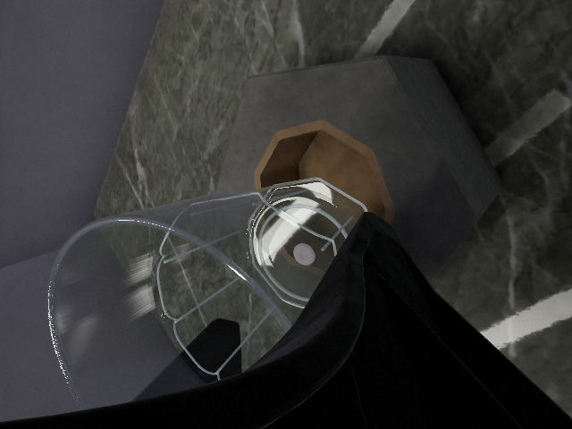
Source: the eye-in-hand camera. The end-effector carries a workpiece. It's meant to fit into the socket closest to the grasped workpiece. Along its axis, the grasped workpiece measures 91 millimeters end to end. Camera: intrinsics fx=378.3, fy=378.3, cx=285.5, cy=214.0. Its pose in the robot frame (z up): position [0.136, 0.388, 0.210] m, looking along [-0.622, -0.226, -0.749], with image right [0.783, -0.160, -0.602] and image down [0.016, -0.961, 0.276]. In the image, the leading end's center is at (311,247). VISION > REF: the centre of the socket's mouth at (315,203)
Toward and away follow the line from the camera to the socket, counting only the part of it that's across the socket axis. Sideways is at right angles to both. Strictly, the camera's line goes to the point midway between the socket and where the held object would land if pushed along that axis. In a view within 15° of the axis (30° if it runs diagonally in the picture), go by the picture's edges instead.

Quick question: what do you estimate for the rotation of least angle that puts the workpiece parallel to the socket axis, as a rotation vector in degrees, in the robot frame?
[0, -11, 0]

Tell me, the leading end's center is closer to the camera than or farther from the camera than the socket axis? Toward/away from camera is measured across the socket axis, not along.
Closer

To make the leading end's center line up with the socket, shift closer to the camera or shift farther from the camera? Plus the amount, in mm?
Farther, 3.6 mm

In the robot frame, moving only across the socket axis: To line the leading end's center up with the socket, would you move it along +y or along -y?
+y

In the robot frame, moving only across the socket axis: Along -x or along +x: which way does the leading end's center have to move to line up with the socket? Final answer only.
-x

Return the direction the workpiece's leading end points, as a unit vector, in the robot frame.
[-0.20, 0.01, -0.98]

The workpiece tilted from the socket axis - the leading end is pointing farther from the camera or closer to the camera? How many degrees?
Farther, 10°

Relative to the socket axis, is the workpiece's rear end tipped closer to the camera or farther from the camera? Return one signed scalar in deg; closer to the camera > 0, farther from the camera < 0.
10

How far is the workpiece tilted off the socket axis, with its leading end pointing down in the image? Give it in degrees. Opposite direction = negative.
-5

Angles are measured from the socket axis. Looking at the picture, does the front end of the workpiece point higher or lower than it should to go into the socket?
higher

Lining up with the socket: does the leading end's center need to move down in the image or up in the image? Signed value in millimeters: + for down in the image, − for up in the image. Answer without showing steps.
-17.0
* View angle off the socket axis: 37°
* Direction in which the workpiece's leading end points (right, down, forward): [0.43, -0.28, 0.86]
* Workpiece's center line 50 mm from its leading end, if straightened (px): (230,298)
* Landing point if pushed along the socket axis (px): (337,231)
